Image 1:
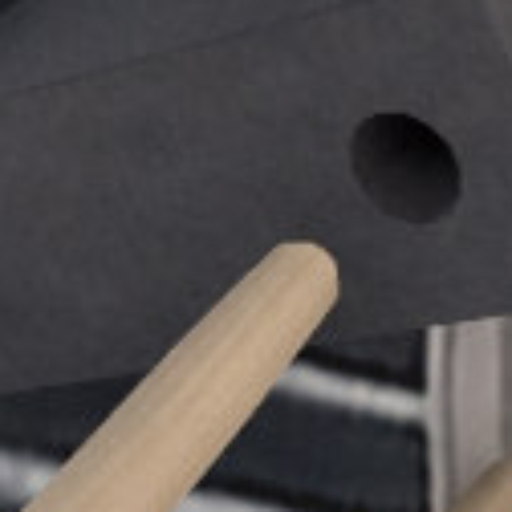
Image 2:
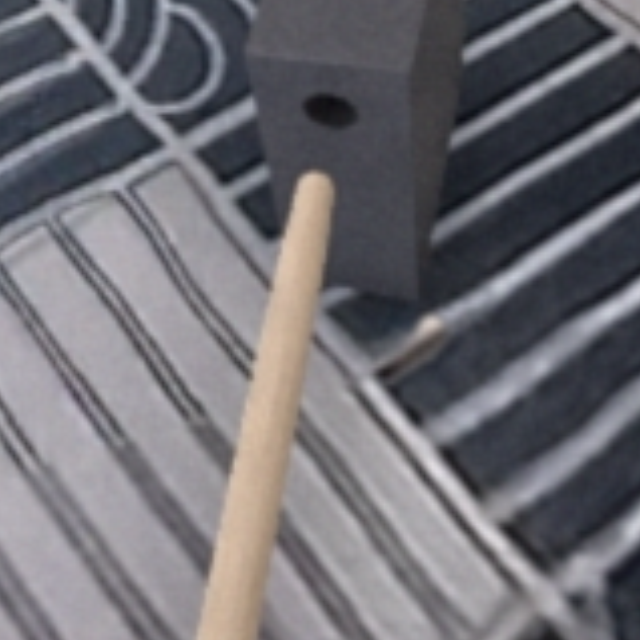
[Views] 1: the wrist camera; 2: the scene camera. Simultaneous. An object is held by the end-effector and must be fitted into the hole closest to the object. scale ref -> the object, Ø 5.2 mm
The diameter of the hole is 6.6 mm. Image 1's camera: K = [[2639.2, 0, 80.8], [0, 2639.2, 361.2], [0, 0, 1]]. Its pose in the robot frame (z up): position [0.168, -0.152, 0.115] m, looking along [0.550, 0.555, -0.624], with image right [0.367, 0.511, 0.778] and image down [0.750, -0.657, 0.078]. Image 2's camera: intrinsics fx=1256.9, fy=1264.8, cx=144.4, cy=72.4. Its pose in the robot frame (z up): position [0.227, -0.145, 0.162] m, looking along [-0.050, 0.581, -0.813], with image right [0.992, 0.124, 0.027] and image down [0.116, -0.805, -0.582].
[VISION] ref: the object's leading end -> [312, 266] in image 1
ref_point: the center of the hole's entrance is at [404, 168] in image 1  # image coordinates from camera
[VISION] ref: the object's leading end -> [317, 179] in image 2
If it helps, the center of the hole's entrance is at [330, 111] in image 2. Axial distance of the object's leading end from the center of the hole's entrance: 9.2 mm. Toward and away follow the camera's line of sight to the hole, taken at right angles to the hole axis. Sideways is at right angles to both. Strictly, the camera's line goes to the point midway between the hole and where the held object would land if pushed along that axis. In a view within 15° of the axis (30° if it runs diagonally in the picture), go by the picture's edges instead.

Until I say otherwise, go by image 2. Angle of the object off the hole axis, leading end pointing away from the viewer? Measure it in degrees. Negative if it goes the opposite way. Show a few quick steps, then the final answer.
Leading end at [317, 179]
30 mm back along its center line: [267, 431]
If it were straight, that would be at [252, 432]
The difference has a component of 4.4 px toward the viewer
At about 3.77 px/mm, that's 4.4 / 3.77 = 1.2 mm
Its tail end leans asin(1.2 / 30) = 2° that way, so its leading end points away from the viewer
Final answer: 2

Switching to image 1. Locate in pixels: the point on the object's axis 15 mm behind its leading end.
[159, 442]

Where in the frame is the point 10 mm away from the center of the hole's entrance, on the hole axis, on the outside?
[305, 264]

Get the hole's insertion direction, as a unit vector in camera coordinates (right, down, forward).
[0.57, -0.52, 0.64]

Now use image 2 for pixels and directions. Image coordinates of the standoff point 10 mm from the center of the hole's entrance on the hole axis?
[311, 183]

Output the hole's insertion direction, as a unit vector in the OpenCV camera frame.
[0.29, -0.77, 0.56]

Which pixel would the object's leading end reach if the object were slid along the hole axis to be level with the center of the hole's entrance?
[334, 113]

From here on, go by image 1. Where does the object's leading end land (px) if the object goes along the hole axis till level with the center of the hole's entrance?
[403, 177]
